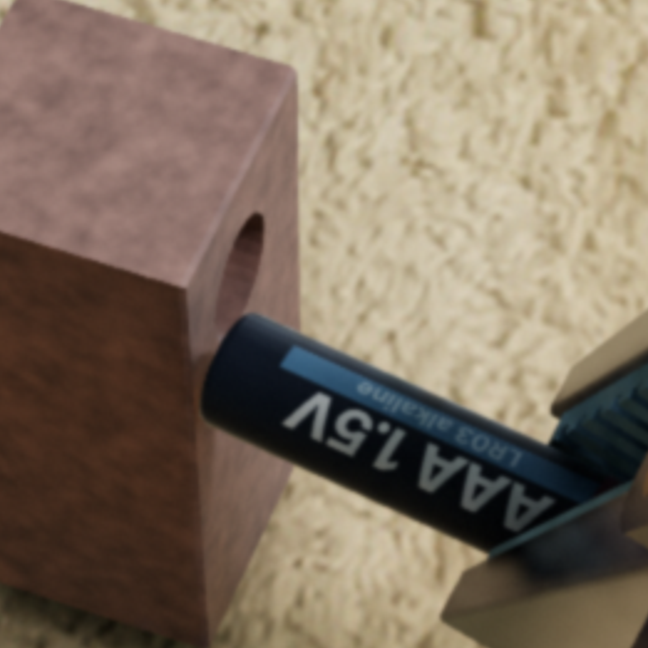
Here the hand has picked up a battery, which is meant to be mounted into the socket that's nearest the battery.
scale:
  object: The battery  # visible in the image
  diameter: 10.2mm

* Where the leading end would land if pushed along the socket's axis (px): [192, 355]
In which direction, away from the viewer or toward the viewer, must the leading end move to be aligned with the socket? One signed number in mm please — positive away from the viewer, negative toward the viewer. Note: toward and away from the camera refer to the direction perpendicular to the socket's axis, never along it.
8
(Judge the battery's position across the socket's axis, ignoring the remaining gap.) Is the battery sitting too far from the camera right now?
No
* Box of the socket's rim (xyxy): [214, 212, 264, 340]
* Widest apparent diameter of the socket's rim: 133 px
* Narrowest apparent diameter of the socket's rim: 33 px
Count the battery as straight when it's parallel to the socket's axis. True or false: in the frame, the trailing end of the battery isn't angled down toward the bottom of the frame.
False
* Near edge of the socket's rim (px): [223, 270]
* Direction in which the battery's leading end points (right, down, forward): [-0.88, -0.42, 0.20]
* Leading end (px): [224, 365]
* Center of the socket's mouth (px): [239, 276]
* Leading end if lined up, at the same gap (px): [271, 286]
